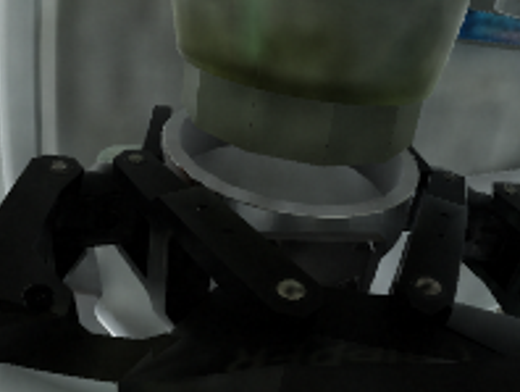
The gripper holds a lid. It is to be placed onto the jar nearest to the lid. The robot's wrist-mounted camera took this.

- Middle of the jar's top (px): [297, 114]
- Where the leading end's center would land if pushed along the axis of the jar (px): [297, 121]
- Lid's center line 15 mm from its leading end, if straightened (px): [284, 187]
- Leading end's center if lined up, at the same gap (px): [294, 133]
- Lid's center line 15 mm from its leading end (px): [284, 186]
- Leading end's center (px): [293, 141]
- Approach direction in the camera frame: [0.10, -0.93, -0.36]
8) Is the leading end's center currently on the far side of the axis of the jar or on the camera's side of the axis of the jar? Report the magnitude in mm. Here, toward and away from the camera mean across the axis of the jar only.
Can't tell exactly from this view: somewhere between 9.0 mm to the camera's side and 1.0 mm to the far side. A closer look or another angle would help.
